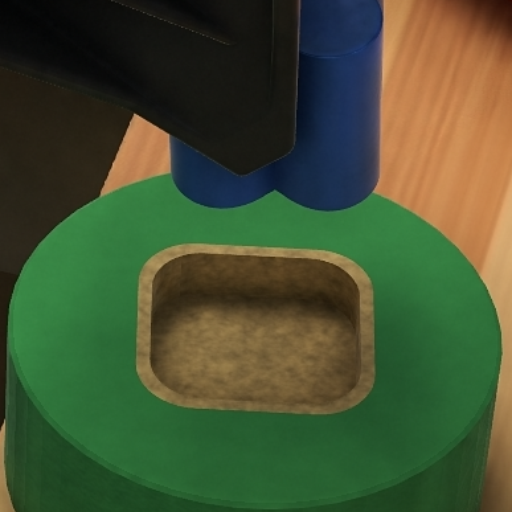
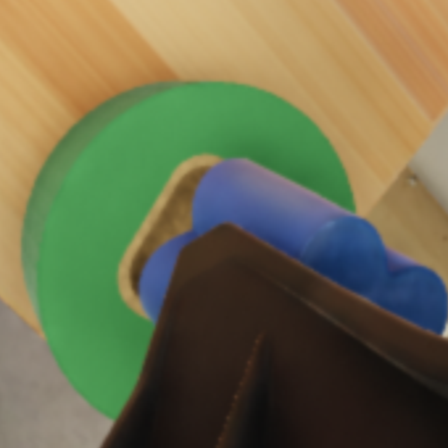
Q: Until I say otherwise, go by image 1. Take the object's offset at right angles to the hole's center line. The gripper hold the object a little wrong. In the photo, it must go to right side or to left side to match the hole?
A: Left side

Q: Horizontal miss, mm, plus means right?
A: 0.9 mm

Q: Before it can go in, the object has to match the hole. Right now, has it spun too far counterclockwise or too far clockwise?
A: clockwise

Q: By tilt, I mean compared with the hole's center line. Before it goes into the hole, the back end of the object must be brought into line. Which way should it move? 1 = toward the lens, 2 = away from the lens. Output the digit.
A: 2

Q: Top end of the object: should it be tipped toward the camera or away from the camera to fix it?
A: away

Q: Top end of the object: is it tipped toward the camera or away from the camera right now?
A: toward

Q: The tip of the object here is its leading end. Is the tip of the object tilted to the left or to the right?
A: The tip is tilted to the right.

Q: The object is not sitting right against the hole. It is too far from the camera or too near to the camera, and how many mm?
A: Too far from the camera, by 11.5 mm.

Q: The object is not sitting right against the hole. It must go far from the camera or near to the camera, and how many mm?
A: Near to the camera, by 11.5 mm.

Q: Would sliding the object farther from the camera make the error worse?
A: Yes
